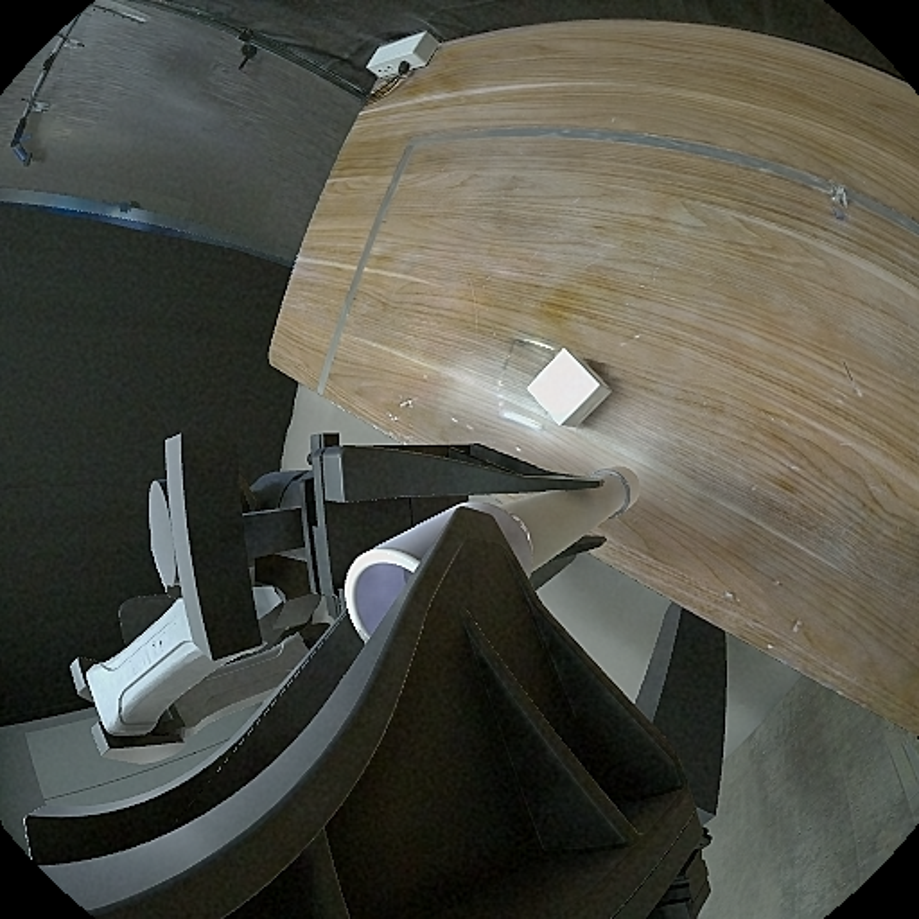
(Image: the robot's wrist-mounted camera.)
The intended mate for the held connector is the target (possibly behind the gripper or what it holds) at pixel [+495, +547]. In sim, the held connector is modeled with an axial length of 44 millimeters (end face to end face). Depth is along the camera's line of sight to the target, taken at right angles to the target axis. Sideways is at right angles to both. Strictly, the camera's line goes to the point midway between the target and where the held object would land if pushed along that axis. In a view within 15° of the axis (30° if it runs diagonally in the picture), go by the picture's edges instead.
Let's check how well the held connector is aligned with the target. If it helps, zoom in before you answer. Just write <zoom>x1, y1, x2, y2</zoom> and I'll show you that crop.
<zoom>380, 460, 560, 640</zoom>
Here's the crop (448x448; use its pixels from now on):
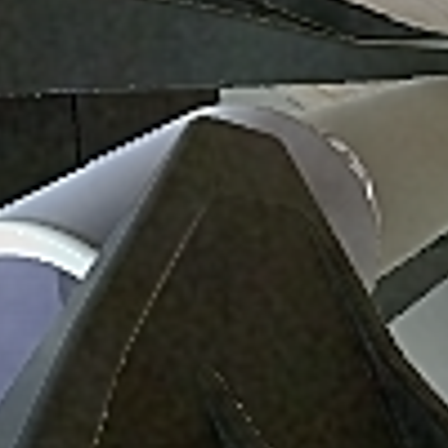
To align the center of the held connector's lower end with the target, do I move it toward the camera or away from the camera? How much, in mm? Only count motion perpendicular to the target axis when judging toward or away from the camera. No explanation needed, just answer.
0 mm
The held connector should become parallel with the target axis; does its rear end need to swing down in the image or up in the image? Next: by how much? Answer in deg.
Up, 9°
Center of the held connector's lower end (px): (254, 230)
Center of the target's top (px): (286, 218)
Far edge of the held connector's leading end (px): (158, 272)
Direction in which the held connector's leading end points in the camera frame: [0.48, -0.16, 0.86]
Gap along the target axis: 8 mm
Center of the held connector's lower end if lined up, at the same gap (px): (254, 233)
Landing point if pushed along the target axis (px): (287, 215)
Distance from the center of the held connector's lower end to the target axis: 0 mm
